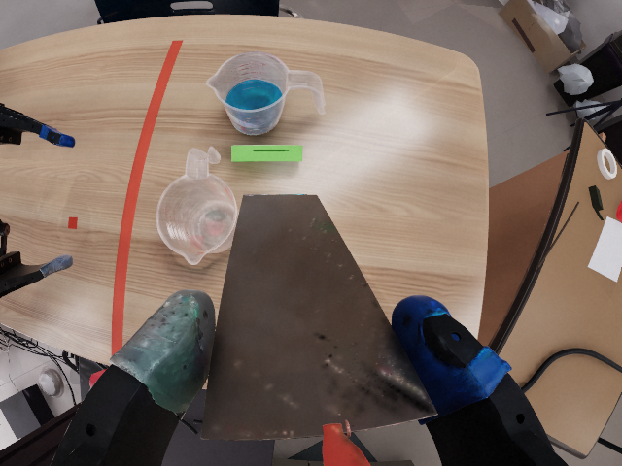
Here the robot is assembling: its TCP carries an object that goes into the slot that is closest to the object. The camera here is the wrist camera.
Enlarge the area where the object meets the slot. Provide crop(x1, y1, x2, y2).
crop(120, 110, 400, 390)
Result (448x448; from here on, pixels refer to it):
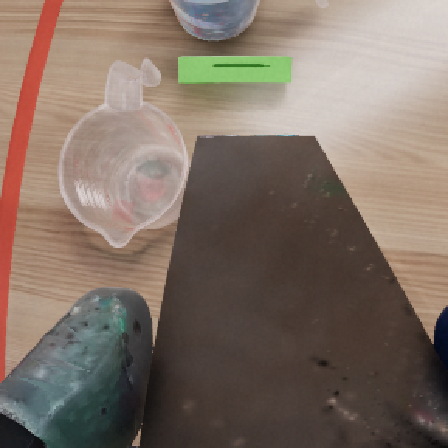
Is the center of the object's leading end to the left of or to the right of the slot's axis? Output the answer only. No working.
Right
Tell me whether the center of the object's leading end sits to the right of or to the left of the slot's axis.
Right
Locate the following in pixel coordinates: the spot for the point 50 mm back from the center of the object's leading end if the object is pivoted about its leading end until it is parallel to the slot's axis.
(262, 170)
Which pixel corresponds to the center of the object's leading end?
(256, 135)
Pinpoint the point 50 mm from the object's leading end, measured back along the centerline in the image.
(268, 183)
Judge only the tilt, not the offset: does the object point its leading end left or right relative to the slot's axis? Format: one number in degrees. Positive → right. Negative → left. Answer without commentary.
-2
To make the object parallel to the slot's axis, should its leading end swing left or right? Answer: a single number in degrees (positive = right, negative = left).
+2
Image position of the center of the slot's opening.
(241, 65)
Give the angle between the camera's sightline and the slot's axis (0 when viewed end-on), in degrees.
3 degrees
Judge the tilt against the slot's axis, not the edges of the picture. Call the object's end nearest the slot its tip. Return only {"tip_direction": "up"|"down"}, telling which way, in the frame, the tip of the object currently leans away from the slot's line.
{"tip_direction": "up"}
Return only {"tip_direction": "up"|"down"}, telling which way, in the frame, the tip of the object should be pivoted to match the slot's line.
{"tip_direction": "down"}
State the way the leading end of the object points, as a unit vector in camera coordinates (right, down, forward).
[-0.16, -0.38, 0.91]
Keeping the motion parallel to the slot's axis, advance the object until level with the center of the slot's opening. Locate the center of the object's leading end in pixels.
(247, 84)
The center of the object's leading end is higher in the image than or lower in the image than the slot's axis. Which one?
Lower
